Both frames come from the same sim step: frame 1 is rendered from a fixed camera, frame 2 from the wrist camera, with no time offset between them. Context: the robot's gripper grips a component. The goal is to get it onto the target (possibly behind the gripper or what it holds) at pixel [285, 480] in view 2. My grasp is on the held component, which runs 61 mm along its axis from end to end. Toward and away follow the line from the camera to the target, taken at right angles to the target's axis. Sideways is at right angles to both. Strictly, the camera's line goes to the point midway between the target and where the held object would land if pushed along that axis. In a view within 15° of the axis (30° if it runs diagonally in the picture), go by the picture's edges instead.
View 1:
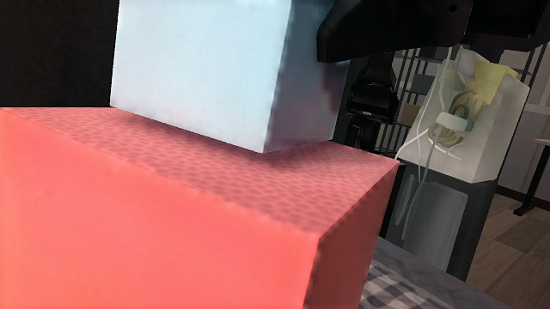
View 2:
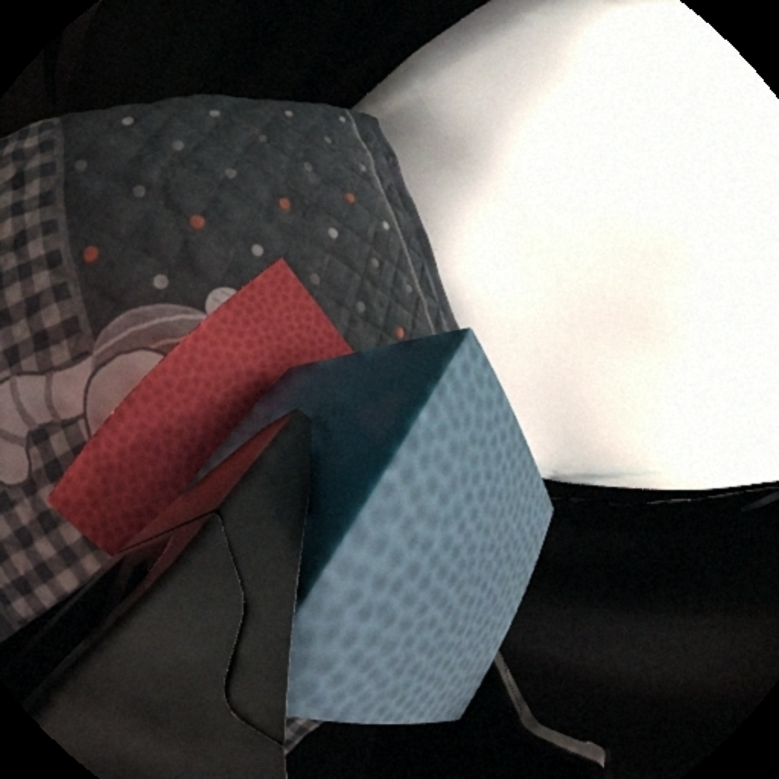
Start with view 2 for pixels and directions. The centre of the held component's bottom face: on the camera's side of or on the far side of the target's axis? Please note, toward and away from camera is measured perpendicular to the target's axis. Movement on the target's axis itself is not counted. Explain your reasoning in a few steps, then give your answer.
View 2: leading end at (294, 508), target at (285, 480)
View 1: leading end at (232, 125), target at (236, 138)
Let g be the gap along the axis, d the offset away from view 2's camera, and s the offset downward in view 2
s ≈ 6.7 mm
In view 2 it looks 4.9 mm out along the axis: 0.47 g + 0.88 d - 0.06 s = 4.9
In view 1 it looks 4.8 mm out along the axis: 0.98 g + 0.05 d + 0.2 s = 4.8
Solving: g = 3.3 mm, d = 4.3 mm
Final answer: far side

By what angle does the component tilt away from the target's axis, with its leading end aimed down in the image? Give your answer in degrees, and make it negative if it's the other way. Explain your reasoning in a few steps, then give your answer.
Leading end at (294, 508)
50 mm back along its center line: (425, 563)
If it were straight, that would be at (426, 558)
The difference has a component of 4.3 px down in the image
At about 5.18 px/mm, that's 4.3 / 5.18 = 0.8 mm
Its back end leans asin(0.8 / 50) = 1° that way, so its leading end points up in the image
Final answer: -1

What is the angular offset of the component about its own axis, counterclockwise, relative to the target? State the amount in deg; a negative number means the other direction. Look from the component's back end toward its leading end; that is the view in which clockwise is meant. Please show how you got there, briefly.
Across its leading end, its midline runs from (238, 587) to (347, 433)
Matched to the target, that would run from (238, 587) to (347, 433)
So it's rolled about 0°
Final answer: 0
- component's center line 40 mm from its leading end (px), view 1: (252, 12)
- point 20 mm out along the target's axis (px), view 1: (246, 81)
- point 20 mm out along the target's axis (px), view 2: (321, 492)
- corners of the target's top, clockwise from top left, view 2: (282, 255), (433, 453), (312, 661), (43, 502)
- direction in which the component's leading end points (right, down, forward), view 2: [-0.70, 0.06, 0.71]
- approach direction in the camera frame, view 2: [-0.70, 0.07, 0.71]
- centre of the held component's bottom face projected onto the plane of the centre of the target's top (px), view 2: (289, 505)
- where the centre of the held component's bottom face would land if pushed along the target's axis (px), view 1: (231, 133)
